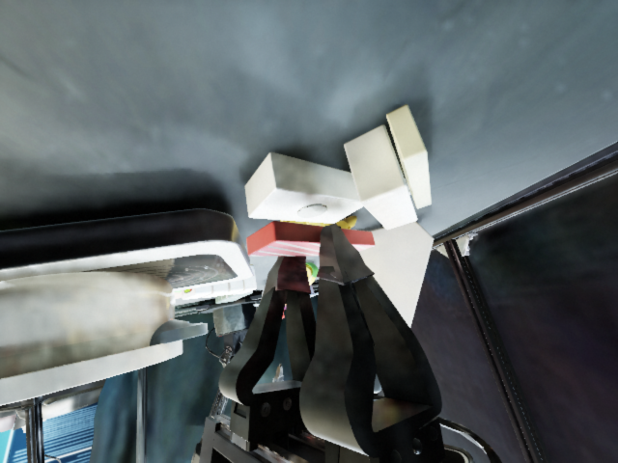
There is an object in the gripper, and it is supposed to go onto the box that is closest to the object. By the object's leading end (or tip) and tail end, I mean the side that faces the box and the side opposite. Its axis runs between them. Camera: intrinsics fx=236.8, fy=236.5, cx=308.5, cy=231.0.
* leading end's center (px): [317, 234]
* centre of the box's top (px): [312, 211]
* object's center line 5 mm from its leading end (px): [318, 242]
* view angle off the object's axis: 75°
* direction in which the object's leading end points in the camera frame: [-0.17, -0.94, 0.28]
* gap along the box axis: 17.7 mm
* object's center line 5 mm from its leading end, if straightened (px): [319, 242]
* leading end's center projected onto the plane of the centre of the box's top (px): [311, 205]
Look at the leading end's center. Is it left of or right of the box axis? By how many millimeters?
0.2 mm left
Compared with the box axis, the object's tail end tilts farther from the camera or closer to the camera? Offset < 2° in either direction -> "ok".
ok
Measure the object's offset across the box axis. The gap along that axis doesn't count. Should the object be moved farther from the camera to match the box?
Yes
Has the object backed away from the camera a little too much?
No
